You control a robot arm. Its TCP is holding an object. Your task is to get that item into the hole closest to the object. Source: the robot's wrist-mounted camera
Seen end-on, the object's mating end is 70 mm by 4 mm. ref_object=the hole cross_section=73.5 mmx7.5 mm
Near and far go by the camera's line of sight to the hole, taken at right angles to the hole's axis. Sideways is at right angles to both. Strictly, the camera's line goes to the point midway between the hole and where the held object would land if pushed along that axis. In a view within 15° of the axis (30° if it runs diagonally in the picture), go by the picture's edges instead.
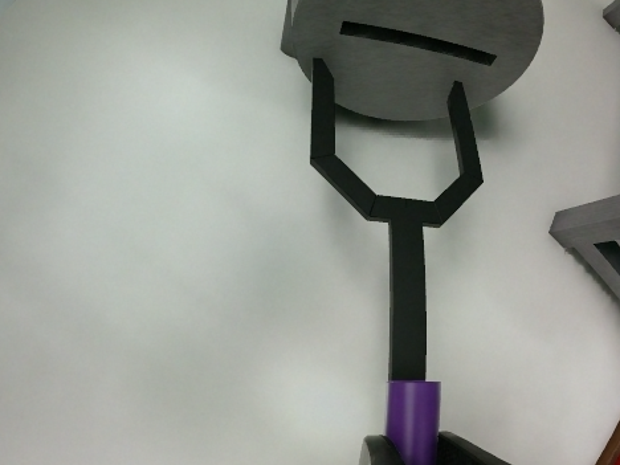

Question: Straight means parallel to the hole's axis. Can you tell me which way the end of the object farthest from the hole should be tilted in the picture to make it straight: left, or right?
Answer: Right

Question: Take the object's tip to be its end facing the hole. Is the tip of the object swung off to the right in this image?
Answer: Yes.

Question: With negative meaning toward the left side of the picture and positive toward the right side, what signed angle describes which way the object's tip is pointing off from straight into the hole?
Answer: +3.5°

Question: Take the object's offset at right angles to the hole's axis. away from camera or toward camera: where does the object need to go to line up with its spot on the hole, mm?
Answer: toward camera, 9.1 mm

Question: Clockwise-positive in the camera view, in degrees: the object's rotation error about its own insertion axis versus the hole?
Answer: -3.1°

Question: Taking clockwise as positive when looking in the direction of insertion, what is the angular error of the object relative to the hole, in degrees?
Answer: -3.1°

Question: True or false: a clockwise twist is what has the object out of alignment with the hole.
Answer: False

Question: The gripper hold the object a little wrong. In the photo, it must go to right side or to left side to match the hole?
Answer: Right side

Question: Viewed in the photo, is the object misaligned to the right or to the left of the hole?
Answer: Left
